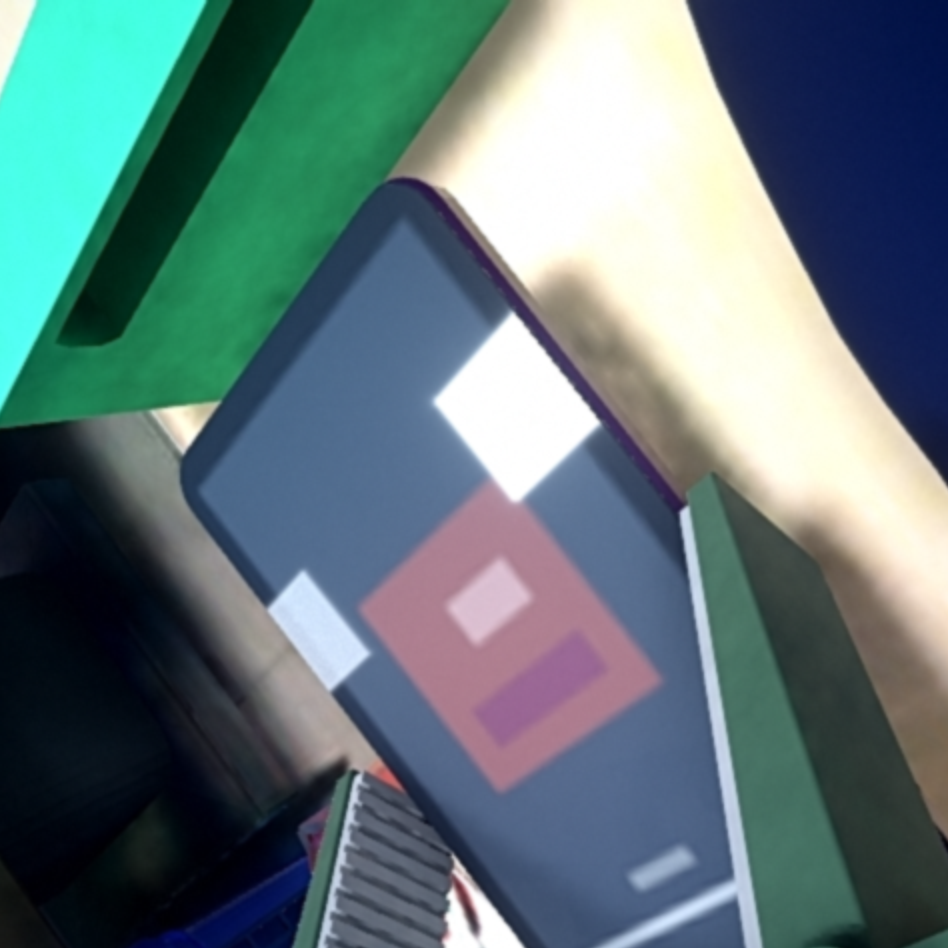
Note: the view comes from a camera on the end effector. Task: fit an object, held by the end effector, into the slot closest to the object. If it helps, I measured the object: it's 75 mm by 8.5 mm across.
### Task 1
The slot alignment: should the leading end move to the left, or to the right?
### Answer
Right
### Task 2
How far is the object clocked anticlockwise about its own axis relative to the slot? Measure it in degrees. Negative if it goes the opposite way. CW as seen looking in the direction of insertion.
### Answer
-1
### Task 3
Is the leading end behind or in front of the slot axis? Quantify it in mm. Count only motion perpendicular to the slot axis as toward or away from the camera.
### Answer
Behind, 5.5 mm
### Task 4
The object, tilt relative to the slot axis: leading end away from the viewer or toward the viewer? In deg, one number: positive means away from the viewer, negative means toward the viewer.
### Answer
-1
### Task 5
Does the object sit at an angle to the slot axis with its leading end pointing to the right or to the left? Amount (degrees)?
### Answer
Left, 1 degree
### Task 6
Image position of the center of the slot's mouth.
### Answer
(180, 172)
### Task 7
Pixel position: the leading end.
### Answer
(277, 333)
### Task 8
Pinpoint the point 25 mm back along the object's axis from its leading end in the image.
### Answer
(368, 450)
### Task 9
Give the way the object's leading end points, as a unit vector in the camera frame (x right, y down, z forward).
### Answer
[-0.61, -0.79, 0.04]
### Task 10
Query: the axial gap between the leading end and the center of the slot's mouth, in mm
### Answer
28.3 mm
